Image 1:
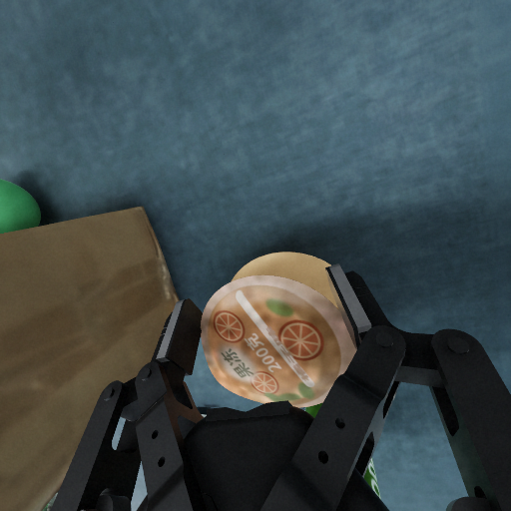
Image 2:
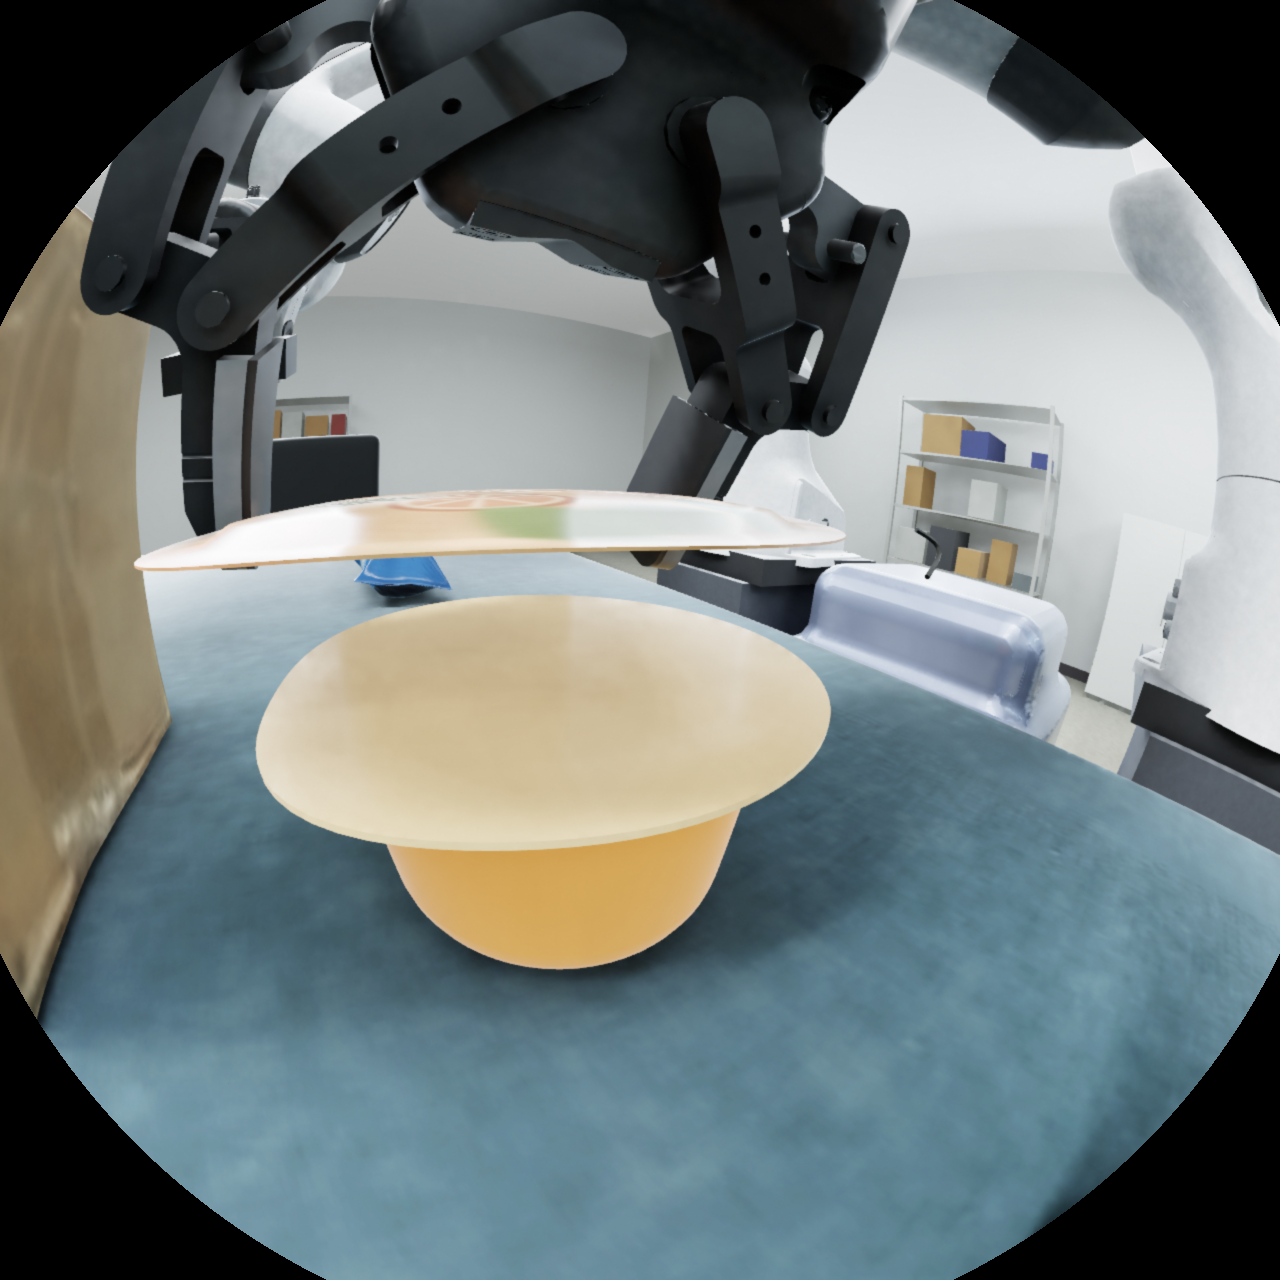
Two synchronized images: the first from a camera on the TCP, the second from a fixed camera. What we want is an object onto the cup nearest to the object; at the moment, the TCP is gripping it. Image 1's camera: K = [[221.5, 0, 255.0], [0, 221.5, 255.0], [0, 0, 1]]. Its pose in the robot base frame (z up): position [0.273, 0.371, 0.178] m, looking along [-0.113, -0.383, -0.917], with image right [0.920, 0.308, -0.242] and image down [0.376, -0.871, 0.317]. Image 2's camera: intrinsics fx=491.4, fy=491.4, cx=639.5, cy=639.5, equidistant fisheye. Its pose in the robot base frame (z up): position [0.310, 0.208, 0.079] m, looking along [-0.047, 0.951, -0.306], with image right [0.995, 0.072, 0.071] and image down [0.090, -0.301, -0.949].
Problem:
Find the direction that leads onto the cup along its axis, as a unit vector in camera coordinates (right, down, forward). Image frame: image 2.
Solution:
[-0.07, 0.95, 0.31]
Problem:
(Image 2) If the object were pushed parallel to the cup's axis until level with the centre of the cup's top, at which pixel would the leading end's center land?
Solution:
(501, 672)
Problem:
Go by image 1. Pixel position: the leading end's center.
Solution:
(268, 349)
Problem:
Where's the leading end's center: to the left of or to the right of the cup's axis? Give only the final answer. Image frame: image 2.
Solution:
Left
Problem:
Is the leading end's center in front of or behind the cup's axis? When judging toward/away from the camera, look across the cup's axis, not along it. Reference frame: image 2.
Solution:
In front
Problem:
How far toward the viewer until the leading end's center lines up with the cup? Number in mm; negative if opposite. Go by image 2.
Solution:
-5
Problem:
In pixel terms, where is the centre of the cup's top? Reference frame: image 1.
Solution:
(286, 319)
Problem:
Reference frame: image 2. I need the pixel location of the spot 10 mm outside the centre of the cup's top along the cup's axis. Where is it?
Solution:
(547, 601)
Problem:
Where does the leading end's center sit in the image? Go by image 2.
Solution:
(501, 510)
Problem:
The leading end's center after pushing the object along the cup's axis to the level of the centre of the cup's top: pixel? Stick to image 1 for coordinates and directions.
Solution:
(274, 324)
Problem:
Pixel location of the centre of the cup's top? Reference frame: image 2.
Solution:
(546, 660)
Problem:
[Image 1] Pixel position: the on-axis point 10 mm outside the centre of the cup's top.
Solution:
(284, 329)
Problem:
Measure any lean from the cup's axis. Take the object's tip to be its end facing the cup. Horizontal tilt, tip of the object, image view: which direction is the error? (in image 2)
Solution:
Right
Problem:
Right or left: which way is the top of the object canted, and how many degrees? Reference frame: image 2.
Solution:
Left, 2 degrees
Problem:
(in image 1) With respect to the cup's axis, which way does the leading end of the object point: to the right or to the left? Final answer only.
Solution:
Right
